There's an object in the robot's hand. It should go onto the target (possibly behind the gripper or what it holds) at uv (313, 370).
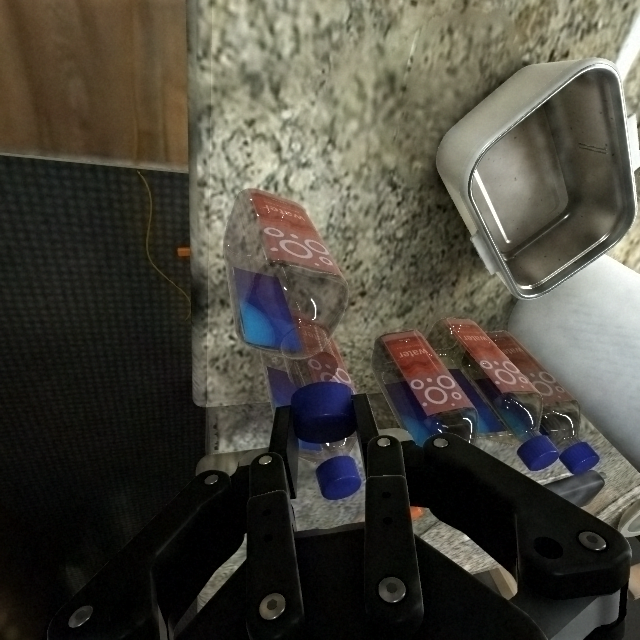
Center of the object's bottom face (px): (322, 398)
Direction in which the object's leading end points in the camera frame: [-0.10, -0.75, 0.66]
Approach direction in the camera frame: [-0.26, -0.61, 0.75]
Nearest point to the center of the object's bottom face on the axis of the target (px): (320, 391)
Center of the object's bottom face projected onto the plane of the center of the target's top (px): (315, 377)

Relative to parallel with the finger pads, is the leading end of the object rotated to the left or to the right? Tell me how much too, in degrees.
Right, 0.6°

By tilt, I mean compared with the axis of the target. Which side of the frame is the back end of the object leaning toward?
Left

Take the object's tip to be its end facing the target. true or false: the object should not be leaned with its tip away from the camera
false

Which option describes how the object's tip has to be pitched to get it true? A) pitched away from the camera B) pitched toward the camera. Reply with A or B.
A

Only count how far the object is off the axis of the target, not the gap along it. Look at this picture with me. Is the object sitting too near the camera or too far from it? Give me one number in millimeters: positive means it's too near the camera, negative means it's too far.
-5.4 mm

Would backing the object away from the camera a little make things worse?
Yes
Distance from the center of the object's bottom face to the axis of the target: 5.5 mm
